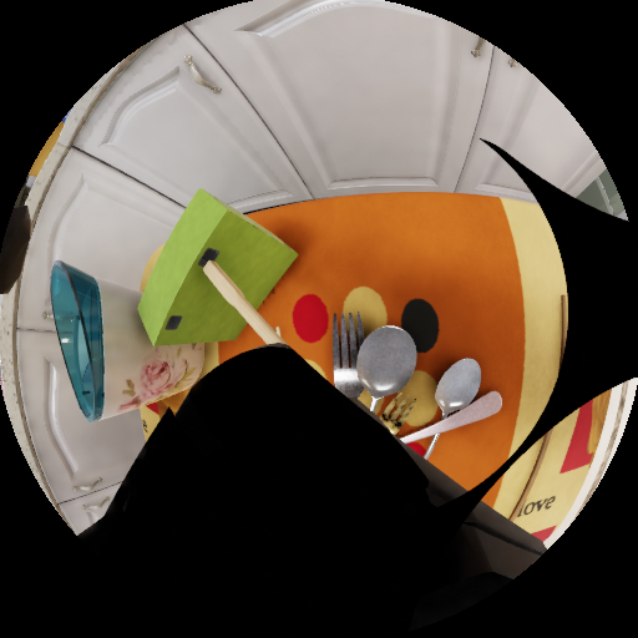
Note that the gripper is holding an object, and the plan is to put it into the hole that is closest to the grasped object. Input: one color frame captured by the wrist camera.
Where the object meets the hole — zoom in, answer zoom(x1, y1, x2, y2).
zoom(170, 200, 300, 330)
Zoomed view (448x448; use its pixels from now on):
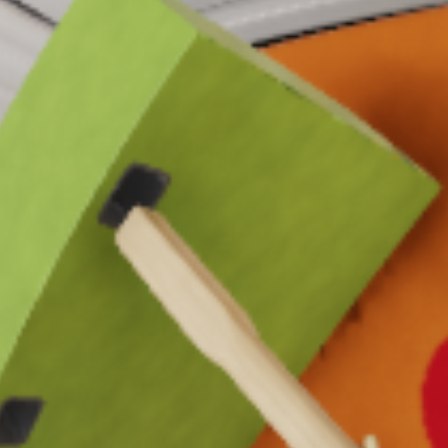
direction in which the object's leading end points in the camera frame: [-0.70, -0.66, 0.26]
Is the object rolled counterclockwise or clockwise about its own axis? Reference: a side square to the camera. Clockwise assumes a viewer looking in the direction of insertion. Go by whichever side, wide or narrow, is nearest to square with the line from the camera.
counterclockwise
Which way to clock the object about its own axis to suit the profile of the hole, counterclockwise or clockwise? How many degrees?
Can't tell exactly from this view: somewhere between 26.0 deg clockwise and 6.0 deg counterclockwise. A closer look or another angle would help.
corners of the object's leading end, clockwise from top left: (133, 200), (158, 208), (135, 246), (109, 239)
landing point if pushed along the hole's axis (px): (117, 202)
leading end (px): (134, 223)
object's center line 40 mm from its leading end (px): (281, 398)
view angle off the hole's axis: 43.7 deg
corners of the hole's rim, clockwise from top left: (131, 164), (169, 178), (137, 230), (98, 219)
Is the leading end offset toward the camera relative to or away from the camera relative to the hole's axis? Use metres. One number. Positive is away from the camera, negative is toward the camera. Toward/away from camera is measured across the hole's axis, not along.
-0.002
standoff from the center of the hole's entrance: 0.006 m
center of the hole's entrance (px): (134, 198)
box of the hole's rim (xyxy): [98, 164, 169, 230]
